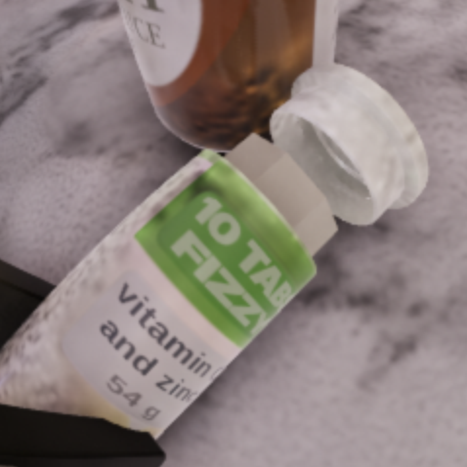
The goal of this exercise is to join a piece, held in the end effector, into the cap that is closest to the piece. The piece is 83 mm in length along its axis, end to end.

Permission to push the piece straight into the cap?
Not yet. Move the piece 1.8 mm down in the image and 1.9 mm farther from the camera. Then slide it straight in.
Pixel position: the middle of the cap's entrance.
(319, 171)
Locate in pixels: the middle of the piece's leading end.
(289, 185)
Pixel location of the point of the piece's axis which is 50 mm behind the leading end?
(90, 378)
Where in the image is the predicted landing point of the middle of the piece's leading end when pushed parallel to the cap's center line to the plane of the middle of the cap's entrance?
(316, 161)
